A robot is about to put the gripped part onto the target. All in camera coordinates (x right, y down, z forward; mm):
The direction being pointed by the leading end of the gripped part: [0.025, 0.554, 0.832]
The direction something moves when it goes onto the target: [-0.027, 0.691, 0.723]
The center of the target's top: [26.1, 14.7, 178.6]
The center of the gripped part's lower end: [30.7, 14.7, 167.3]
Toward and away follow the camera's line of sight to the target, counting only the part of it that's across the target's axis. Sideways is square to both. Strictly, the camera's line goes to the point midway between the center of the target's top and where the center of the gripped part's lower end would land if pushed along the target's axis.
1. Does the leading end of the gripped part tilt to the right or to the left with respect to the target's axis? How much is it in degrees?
0.0 degrees
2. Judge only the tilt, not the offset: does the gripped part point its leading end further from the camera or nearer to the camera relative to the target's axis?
Further
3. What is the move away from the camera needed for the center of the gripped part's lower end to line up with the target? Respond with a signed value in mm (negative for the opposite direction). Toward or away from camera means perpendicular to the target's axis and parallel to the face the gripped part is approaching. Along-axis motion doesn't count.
6
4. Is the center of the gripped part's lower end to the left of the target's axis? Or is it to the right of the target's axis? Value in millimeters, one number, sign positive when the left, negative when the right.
-6
